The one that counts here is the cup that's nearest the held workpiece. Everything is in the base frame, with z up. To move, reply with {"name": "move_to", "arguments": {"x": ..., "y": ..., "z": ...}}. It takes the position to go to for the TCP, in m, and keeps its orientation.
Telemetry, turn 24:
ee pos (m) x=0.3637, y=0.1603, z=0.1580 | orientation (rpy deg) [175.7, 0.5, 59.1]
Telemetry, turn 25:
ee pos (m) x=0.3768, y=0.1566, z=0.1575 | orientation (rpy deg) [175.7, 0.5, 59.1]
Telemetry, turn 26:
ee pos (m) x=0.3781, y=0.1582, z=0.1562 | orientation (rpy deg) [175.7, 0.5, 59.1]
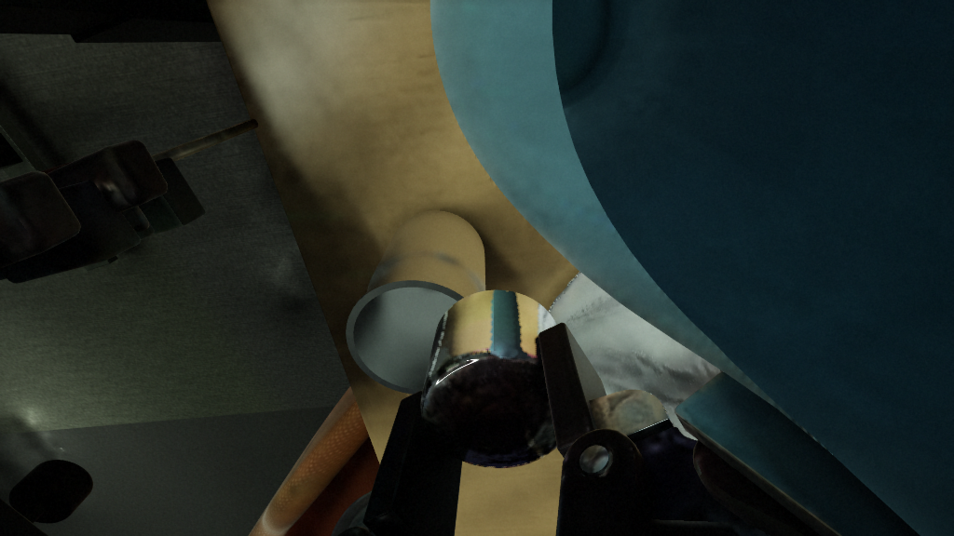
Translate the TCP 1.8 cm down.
{"name": "move_to", "arguments": {"x": 0.3781, "y": 0.1582, "z": 0.1382}}
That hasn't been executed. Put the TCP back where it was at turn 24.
{"name": "move_to", "arguments": {"x": 0.3637, "y": 0.1603, "z": 0.1580}}
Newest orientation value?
[175.7, 0.5, 59.1]
